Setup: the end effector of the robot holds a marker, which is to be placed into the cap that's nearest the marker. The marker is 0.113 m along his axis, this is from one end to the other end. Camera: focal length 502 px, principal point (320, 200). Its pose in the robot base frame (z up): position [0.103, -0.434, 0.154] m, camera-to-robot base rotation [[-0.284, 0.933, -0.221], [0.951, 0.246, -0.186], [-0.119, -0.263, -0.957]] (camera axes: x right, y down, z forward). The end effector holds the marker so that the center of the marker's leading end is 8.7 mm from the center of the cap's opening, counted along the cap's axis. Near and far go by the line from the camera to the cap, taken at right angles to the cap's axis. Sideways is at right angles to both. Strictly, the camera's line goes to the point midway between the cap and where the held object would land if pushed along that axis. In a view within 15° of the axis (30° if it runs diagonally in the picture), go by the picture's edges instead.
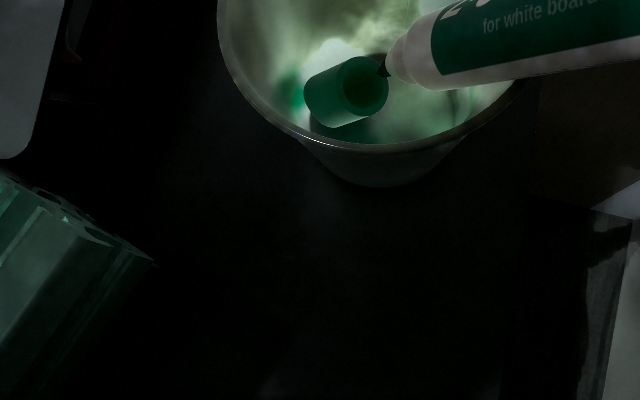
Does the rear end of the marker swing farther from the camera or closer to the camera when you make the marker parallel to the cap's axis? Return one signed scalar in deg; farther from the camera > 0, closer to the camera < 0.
-1
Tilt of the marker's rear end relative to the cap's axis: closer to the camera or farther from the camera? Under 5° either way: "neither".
neither
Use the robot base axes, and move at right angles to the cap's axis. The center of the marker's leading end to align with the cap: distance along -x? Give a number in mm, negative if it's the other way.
-3
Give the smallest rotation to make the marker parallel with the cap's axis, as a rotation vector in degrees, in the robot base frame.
[3, -2, 1]
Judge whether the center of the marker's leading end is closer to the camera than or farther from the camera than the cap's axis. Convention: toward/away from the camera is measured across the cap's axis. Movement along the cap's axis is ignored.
farther
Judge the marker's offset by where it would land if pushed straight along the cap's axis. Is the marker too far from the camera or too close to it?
Too far from the camera, by 2 mm.
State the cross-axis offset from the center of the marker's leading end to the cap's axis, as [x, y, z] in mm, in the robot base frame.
[3.0, 0.0, -0.5]
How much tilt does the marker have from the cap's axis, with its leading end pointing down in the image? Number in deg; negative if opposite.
-4
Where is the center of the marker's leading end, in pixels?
(381, 69)
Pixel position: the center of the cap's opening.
(363, 86)
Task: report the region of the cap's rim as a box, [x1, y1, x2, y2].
[342, 63, 383, 109]
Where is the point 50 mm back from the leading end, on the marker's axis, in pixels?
(541, 27)
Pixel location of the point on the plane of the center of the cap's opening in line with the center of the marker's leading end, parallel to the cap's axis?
(366, 75)
